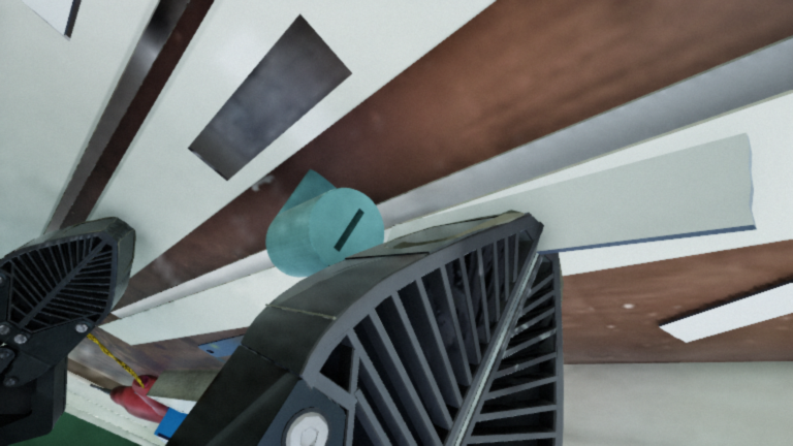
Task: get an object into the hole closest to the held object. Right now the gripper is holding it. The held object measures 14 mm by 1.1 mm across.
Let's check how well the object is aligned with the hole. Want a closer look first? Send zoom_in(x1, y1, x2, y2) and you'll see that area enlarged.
zoom_in(320, 190, 460, 330)
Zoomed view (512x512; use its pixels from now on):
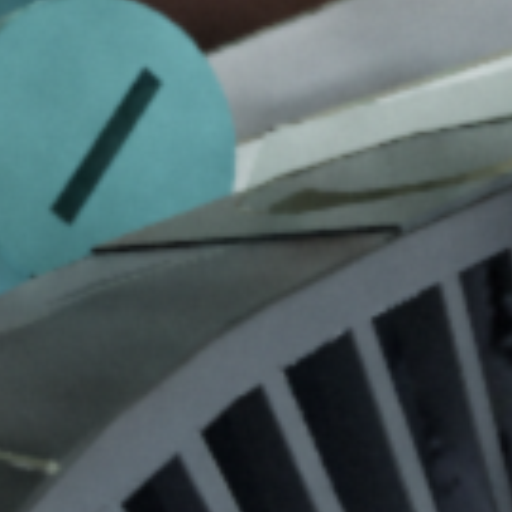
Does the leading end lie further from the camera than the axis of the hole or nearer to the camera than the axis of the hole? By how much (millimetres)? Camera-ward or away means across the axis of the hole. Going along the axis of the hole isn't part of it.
further, 1.5 mm
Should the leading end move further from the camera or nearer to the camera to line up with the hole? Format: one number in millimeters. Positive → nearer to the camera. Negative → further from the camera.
+1.5
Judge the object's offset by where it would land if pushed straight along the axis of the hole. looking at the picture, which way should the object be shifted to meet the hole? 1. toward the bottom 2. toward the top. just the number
2
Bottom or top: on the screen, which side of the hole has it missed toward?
bottom
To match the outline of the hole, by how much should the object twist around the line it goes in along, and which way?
Clockwise, 8°.
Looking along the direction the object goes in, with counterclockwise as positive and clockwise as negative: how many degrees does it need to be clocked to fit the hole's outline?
-8°
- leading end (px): [239, 216]
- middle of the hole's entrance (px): [108, 144]
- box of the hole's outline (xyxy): [49, 66, 163, 226]
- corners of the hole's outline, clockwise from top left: [144, 66], [163, 82], [70, 226], [49, 209]
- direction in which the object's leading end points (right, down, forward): [-0.61, 0.17, 0.78]
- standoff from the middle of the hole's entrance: 13.7 mm
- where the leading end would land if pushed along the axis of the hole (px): [143, 231]
